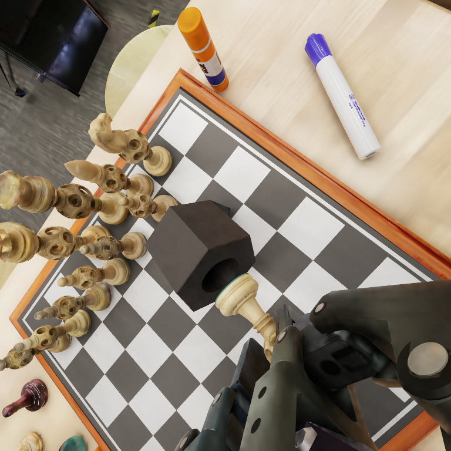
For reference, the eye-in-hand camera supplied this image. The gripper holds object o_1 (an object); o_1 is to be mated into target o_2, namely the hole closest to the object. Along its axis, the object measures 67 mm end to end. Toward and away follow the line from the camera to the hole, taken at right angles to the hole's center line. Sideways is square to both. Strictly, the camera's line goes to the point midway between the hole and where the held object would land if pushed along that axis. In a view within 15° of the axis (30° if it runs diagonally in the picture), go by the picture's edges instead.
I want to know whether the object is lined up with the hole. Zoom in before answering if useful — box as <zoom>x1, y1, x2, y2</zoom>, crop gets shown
<zoom>180, 230, 320, 370</zoom>
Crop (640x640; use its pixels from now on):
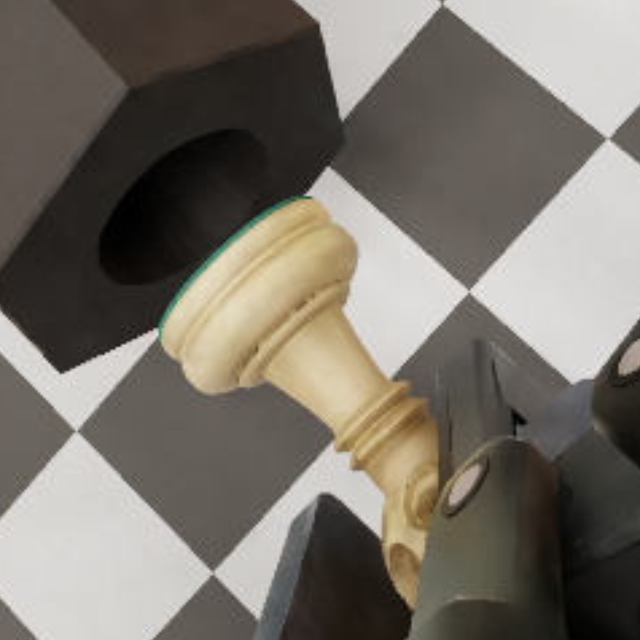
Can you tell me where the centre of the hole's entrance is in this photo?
(187, 207)
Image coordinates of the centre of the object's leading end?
(237, 266)
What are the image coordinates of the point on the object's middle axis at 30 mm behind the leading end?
(402, 455)
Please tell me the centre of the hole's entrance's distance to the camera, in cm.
15.4 cm
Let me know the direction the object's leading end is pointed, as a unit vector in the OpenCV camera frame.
[-0.64, -0.62, 0.46]
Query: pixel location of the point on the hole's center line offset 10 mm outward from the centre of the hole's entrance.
(231, 258)
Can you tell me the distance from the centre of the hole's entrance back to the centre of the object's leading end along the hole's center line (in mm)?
12 mm
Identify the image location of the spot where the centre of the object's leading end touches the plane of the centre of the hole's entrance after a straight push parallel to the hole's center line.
(185, 206)
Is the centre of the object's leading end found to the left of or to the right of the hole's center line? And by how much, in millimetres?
0 mm
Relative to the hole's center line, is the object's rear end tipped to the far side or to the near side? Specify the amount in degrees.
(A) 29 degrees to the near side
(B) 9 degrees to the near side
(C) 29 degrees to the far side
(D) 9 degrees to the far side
D
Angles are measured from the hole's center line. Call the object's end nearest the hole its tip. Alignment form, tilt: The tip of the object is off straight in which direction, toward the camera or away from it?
The tip is off straight by 9° toward the camera.
